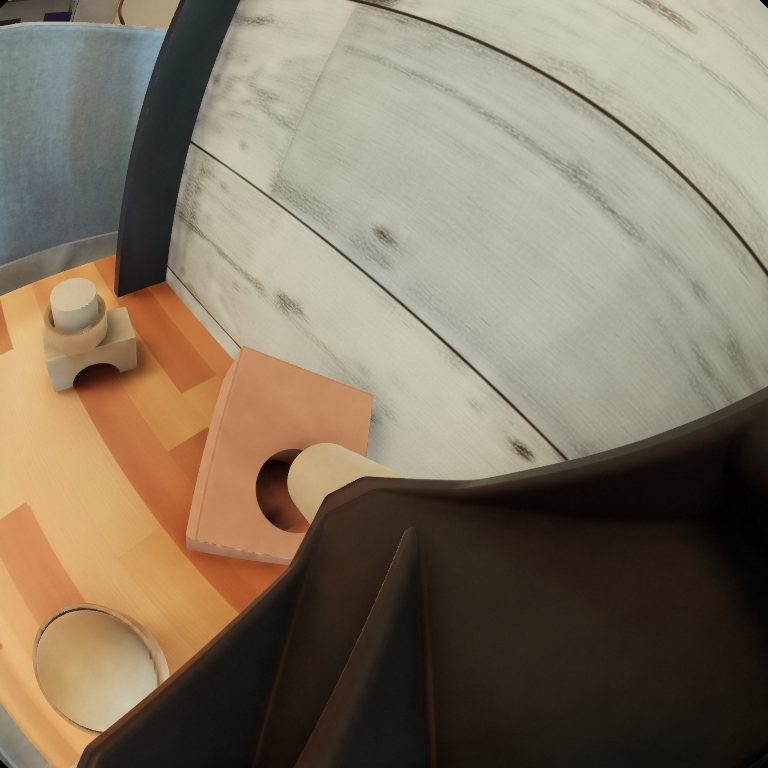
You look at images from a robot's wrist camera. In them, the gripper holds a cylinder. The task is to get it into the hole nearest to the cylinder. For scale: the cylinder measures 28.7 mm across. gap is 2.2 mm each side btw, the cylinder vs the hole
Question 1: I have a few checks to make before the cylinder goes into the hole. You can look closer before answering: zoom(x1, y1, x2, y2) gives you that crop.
zoom(200, 410, 410, 620)
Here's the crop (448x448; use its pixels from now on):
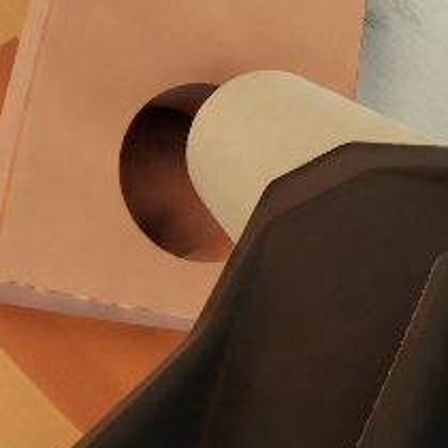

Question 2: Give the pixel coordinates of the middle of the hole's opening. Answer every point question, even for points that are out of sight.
(206, 172)

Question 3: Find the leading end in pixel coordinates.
(266, 149)

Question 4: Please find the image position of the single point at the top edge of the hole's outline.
(185, 84)

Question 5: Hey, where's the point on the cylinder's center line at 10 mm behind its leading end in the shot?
(284, 165)

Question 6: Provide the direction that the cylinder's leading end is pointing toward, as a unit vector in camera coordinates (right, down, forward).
[-0.44, -0.01, 0.90]

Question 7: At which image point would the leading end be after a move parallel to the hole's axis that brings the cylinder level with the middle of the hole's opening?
(244, 155)

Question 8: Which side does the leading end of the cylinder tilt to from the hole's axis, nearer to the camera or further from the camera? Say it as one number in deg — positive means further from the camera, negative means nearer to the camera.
+12

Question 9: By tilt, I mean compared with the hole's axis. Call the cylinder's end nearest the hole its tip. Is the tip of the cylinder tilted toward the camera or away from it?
away

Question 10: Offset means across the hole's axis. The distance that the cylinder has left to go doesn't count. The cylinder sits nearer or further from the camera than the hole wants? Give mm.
Further, 8.1 mm.

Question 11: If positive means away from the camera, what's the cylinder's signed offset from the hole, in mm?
+8.1 mm

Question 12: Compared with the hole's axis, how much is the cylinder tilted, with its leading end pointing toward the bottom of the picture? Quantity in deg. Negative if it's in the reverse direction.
-18

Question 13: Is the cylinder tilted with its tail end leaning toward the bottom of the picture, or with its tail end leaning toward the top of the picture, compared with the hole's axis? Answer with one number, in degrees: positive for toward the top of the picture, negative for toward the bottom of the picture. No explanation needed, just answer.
-18

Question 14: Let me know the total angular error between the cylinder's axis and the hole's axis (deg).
22°
